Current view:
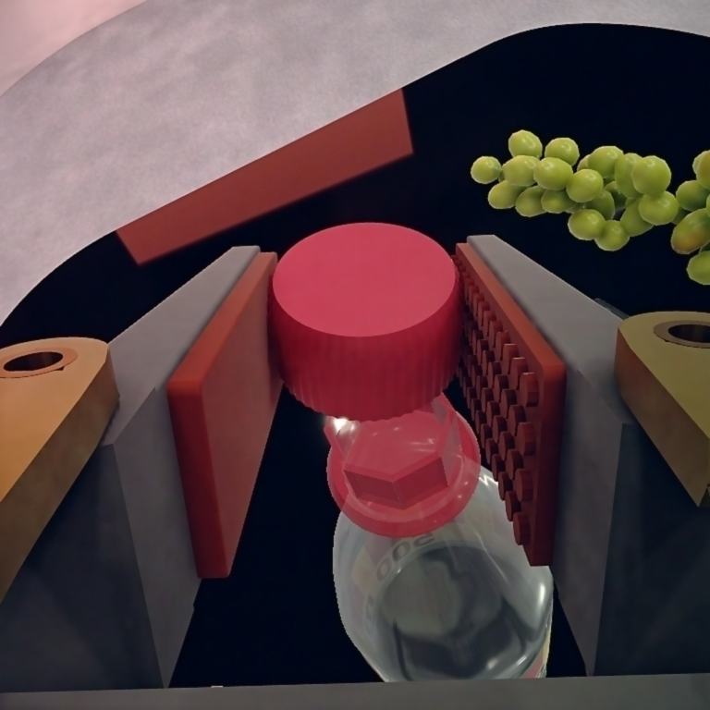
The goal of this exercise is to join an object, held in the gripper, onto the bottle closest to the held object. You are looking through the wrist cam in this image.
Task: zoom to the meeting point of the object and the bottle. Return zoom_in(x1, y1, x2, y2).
zoom_in(140, 200, 530, 590)
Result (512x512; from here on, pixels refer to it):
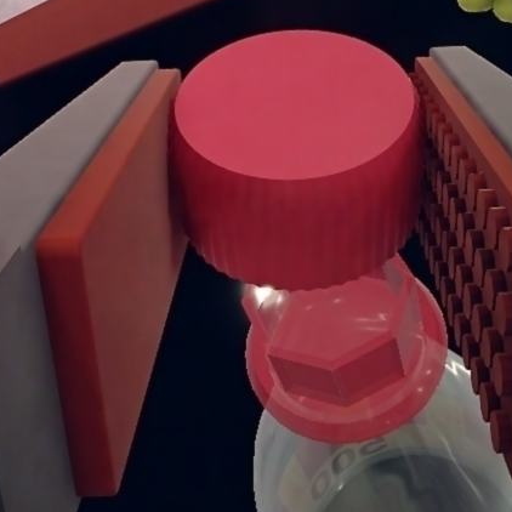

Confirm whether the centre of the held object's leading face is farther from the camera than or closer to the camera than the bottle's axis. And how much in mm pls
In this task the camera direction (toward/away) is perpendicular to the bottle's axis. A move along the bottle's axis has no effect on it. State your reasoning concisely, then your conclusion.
Lower end at (299, 197), bottle at (326, 290)
Gap along the axis ≈ 19.0 mm
Pushed straight on, it lands at (325, 276)
Its miss has a component of 13.4 px farther from the camera
Scale that way ≈ 5.89 px/mm
Offset = 13.4 / 5.89 = 2.3 mm
Final answer: farther, 2.3 mm

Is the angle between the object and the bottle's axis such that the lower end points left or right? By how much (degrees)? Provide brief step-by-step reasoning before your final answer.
Lower end at (299, 197)
10 mm back along its center line: (295, 137)
If it were straight, that would be at (282, 146)
The difference has a component of 15.8 px right
At about 8.49 px/mm, that's 15.8 / 8.49 = 1.9 mm
Its top leans asin(1.9 / 10) = 11° that way, so its lower end points left
Final answer: left, 11°

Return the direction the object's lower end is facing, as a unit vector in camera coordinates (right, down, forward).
[0.05, 0.70, 0.71]

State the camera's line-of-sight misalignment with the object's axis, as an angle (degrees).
45°

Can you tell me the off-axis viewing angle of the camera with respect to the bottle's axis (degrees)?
32°
